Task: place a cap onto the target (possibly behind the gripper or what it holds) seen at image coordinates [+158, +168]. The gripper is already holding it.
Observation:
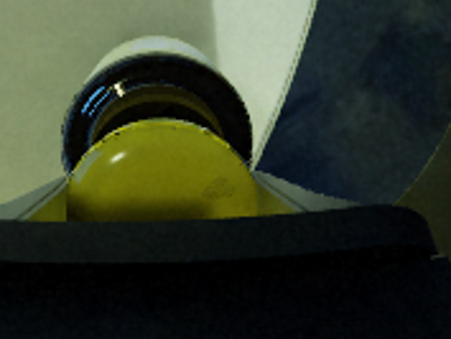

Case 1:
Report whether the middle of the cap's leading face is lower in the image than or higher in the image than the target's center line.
Lower

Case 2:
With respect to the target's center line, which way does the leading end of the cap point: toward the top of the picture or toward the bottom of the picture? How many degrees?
Down, 3.5°

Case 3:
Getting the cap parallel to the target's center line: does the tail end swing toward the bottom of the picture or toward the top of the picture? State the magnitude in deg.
Down, 3.5°
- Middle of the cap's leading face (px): (161, 207)
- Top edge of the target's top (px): (158, 99)
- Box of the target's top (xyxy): [87, 100, 228, 232]
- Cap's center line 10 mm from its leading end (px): (161, 218)
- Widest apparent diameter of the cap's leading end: 185 px
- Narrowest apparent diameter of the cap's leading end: 173 px
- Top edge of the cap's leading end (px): (161, 118)
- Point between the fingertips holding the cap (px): (156, 191)

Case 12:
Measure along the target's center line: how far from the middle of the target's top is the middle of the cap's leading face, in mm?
Hard to tell from nearly end-on: probably 0 to 11 mm. A side view would help.
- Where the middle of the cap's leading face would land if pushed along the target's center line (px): (160, 198)
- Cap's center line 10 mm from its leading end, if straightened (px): (161, 220)
